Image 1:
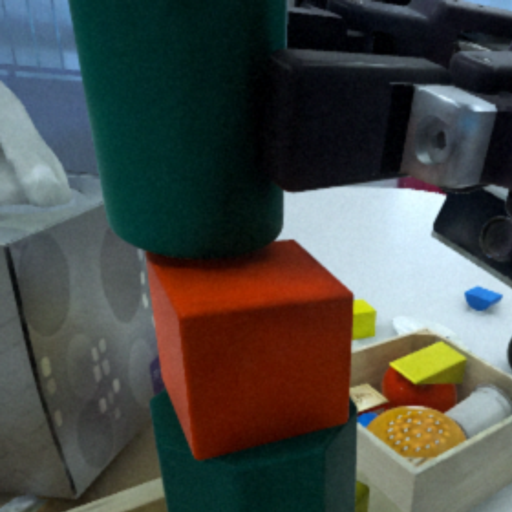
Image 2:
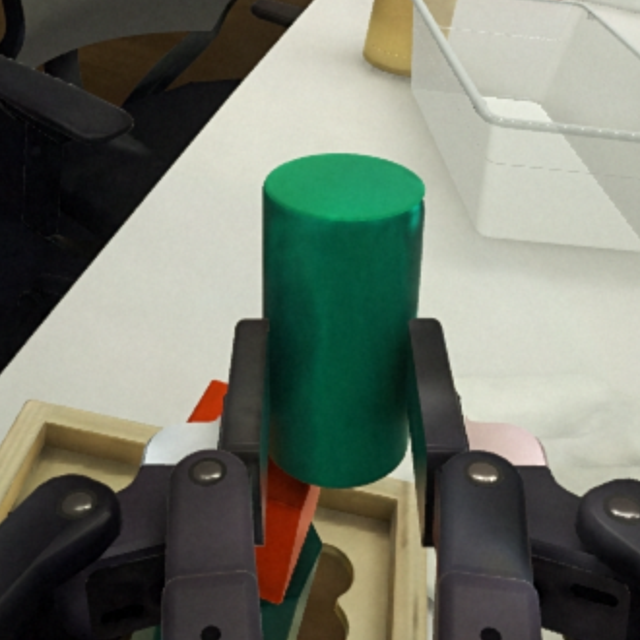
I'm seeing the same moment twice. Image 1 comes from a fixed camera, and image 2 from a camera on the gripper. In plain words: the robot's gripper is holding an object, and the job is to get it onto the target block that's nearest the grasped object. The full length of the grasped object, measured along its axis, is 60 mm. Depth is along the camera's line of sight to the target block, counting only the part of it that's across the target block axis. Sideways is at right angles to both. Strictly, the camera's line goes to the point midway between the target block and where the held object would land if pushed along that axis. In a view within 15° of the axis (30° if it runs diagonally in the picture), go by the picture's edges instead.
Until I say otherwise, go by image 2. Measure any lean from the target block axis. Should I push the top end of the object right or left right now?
Right

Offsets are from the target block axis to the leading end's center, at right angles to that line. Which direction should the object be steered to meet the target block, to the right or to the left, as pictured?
It should be steered to the left.

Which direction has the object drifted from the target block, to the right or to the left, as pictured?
It has drifted to the right.

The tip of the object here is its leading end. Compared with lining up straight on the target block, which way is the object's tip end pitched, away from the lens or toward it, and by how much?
Toward the lens, 3°

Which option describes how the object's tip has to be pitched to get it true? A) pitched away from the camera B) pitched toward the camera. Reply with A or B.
A
